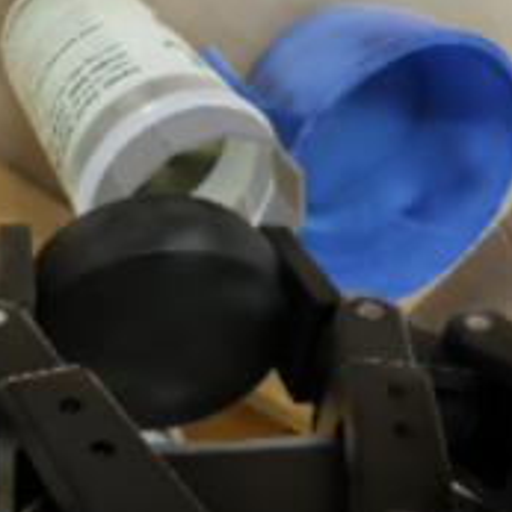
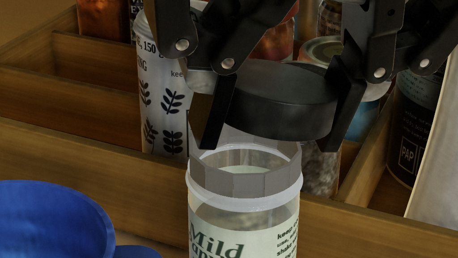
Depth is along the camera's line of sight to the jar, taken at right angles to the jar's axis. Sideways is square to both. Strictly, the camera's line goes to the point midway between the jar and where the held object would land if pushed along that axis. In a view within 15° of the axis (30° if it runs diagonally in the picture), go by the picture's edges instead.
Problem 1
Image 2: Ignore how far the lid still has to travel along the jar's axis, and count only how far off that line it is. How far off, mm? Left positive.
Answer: -9.7 mm

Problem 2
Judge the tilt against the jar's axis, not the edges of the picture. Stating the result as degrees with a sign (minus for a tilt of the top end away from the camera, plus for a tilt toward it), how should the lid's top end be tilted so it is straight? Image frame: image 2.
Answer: +8°

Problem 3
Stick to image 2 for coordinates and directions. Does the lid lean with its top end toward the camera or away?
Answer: away

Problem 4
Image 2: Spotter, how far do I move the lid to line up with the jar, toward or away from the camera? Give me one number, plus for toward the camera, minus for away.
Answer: +14.9 mm

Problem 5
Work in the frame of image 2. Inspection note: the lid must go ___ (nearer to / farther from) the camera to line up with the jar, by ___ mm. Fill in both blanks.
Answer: Nearer to, 14.9 mm

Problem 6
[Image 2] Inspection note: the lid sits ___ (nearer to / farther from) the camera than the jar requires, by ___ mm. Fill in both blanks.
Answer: Farther from, 14.9 mm

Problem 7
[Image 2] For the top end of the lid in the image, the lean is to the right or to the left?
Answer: right

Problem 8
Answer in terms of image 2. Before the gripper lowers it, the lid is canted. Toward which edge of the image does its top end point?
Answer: Right

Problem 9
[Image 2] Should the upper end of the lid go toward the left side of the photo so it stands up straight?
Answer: Yes
